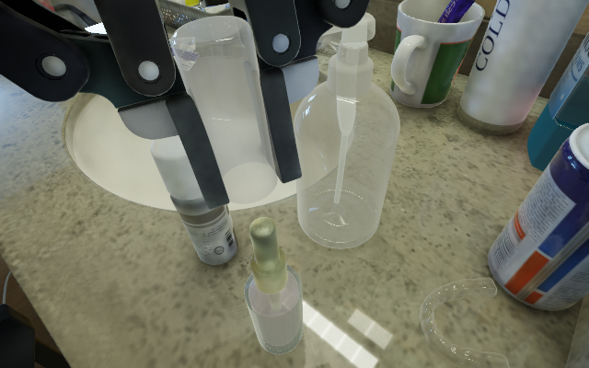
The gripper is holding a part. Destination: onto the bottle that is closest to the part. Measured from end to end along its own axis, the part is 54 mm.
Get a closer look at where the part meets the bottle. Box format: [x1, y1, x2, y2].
[100, 20, 360, 280]
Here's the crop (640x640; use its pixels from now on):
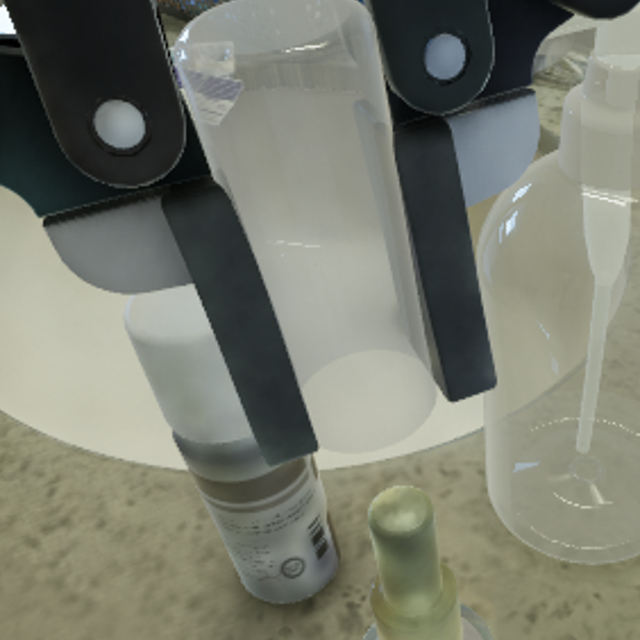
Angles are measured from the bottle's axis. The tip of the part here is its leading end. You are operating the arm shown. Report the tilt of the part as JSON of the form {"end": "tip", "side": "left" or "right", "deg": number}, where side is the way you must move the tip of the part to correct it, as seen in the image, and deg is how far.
{"end": "tip", "side": "left", "deg": 2}
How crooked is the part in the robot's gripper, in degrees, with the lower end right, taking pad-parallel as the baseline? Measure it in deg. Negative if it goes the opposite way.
-1
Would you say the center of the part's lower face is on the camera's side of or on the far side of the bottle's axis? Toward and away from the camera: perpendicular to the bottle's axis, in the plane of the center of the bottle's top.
camera's side
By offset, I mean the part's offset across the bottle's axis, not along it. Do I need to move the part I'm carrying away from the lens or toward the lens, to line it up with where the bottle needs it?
I need to move it away from the lens.
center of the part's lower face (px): [366, 398]
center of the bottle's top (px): [400, 509]
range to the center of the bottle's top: 14.6 cm
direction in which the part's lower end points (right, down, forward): [0.08, 0.69, 0.72]
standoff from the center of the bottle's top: 0.032 m
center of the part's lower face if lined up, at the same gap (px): [376, 383]
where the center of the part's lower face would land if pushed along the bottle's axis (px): [391, 524]
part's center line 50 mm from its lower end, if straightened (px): [297, 59]
